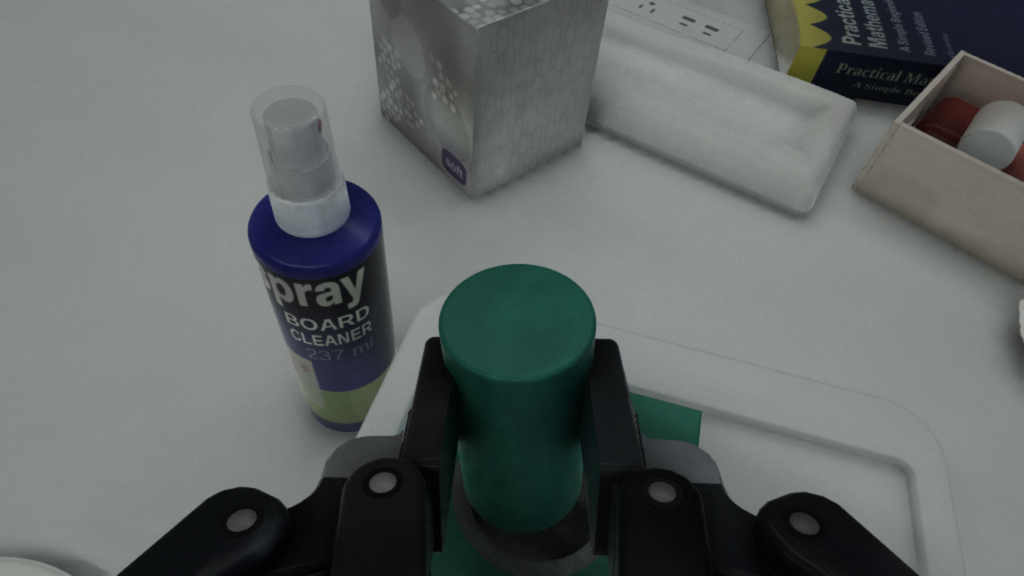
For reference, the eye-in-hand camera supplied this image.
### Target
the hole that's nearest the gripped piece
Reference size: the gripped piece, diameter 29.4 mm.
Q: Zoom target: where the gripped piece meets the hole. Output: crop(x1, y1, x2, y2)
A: crop(340, 166, 750, 576)
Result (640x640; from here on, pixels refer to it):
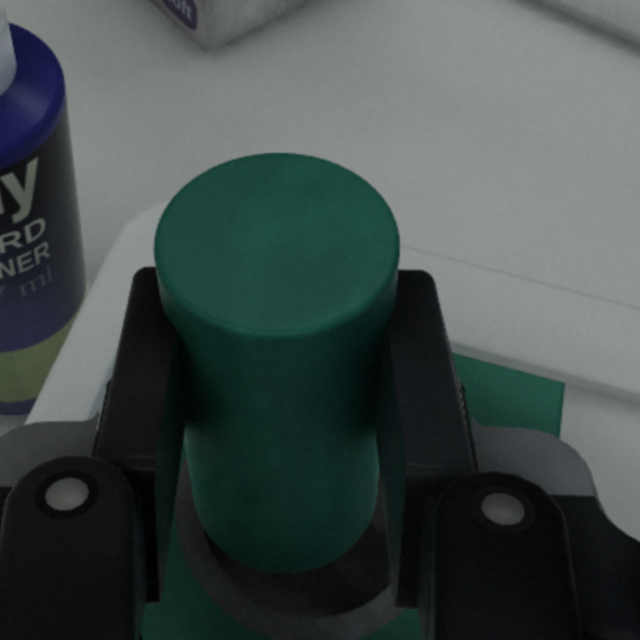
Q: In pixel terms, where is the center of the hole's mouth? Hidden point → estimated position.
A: [309, 504]
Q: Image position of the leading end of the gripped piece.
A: [285, 485]
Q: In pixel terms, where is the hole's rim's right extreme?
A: [415, 533]
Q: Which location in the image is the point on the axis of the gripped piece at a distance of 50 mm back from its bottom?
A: [279, 287]
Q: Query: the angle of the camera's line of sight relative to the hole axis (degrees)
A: 22°
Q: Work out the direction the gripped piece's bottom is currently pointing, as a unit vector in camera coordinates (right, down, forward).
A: [0.03, 0.70, 0.71]
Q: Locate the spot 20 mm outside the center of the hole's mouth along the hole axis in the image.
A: [323, 452]
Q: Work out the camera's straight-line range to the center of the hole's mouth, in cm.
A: 17.4 cm
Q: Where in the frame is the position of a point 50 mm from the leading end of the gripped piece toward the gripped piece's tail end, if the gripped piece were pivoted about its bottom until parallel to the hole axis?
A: [319, 325]
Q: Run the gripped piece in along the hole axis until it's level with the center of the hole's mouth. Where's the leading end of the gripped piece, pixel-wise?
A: [284, 490]
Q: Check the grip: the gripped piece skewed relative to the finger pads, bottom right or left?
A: right
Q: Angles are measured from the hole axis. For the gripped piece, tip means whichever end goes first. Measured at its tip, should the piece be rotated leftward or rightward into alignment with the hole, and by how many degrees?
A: Leftward, 7°
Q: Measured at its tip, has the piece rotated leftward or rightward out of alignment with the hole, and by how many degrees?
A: Rightward, 7°
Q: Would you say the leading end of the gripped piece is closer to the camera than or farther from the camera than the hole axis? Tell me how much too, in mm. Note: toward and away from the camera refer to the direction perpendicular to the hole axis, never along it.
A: farther, 1 mm
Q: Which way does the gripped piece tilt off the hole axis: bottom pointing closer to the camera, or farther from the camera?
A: closer
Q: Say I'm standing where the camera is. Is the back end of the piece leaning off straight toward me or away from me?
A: Away
